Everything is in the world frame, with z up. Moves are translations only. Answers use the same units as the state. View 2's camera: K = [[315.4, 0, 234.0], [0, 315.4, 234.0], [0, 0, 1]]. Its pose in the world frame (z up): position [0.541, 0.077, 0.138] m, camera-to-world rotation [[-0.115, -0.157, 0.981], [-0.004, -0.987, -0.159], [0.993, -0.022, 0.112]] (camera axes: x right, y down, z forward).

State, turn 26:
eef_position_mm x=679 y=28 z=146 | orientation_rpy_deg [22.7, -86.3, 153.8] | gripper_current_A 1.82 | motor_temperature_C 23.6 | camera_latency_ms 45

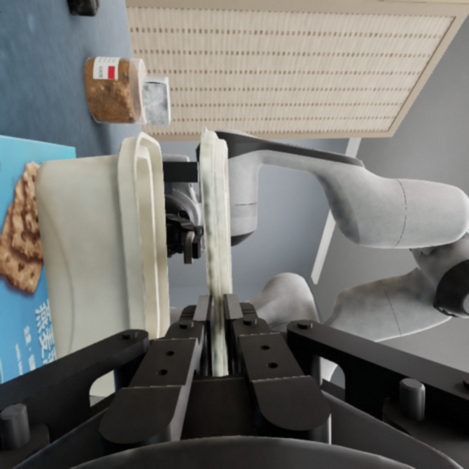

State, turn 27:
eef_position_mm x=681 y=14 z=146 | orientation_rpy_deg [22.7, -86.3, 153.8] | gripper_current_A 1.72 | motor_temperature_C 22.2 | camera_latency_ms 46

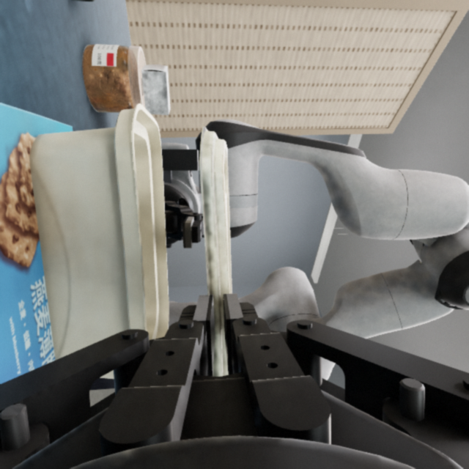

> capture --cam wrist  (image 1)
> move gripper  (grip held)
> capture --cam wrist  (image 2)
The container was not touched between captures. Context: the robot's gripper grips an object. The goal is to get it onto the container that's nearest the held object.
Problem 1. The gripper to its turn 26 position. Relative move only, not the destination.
x=-2 y=14 z=0

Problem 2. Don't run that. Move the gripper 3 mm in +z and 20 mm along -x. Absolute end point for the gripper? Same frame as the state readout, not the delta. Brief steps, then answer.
Now at x=681 y=14 z=146
Move by x=-20 y=0 z=3
x: 681 - 20 = 661
y: 14 + 0 = 14
z: 146 + 3 = 149
So: x=661 y=14 z=149
